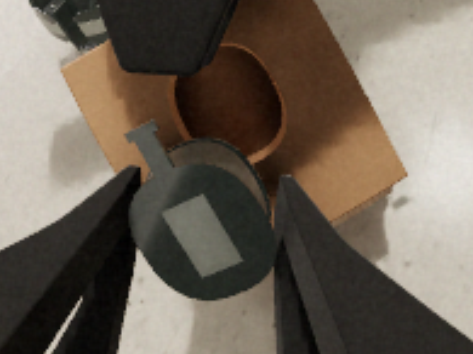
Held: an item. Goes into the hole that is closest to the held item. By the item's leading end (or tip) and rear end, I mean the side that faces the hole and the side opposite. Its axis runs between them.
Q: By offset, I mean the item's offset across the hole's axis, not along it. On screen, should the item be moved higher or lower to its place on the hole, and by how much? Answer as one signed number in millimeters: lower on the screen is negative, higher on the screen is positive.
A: +23.0 mm

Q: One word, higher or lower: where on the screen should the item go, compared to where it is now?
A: higher

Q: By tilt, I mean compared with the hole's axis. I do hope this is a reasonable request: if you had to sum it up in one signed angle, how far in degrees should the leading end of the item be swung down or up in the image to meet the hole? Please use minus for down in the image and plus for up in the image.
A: -7°

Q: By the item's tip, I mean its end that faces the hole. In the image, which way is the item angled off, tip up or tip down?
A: Tip up

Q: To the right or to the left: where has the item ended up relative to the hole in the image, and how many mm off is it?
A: To the left, 4.3 mm
